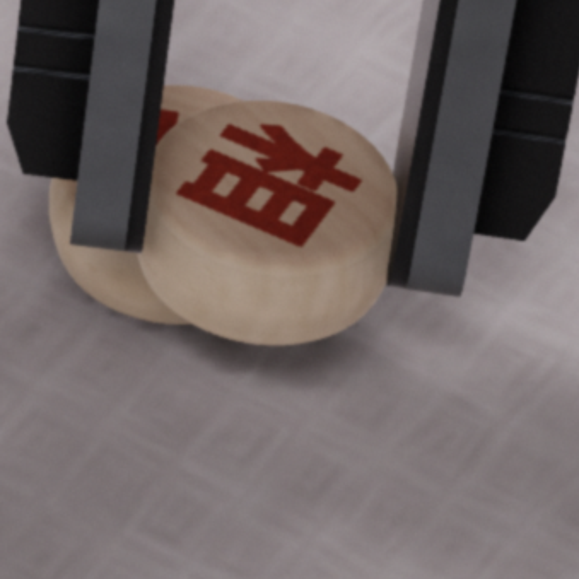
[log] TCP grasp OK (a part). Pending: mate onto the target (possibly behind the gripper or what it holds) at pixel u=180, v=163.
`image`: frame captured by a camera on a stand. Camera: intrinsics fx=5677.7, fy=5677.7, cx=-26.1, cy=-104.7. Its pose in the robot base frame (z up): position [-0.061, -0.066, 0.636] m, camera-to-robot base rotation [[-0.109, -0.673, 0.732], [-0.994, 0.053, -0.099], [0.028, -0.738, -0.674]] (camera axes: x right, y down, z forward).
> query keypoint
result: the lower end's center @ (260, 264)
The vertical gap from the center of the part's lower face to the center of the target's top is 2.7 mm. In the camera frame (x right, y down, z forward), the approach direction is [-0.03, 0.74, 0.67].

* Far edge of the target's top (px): (188, 78)
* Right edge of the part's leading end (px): (385, 279)
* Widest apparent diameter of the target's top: 242 px
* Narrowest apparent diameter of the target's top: 171 px
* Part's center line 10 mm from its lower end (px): (272, 184)
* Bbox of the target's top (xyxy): [59, 78, 300, 250]
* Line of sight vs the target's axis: 45 deg
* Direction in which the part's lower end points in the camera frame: [-0.08, 0.77, 0.64]
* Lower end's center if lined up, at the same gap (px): (182, 143)
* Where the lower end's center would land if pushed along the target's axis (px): (258, 284)
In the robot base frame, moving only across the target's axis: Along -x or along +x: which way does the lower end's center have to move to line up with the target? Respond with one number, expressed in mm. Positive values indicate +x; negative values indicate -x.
16
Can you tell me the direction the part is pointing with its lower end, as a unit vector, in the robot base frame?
[-0.04, 0.06, -1.00]
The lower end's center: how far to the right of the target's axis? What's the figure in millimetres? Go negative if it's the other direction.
8
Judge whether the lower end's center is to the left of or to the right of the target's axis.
Right
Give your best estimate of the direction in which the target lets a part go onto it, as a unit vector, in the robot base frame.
[0.00, 0.00, -1.00]
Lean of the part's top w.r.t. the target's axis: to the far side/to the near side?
Far side
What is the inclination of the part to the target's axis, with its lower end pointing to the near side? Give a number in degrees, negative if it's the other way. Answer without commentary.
3
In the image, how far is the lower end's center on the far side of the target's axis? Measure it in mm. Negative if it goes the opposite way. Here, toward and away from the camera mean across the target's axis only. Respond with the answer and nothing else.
-15
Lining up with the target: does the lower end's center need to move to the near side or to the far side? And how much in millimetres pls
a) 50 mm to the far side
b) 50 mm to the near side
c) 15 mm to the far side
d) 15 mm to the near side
c
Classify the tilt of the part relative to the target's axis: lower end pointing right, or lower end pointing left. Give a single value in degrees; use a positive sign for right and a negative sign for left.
-3
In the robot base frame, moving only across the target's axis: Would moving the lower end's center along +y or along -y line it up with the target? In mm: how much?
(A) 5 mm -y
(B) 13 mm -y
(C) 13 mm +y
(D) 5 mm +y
D
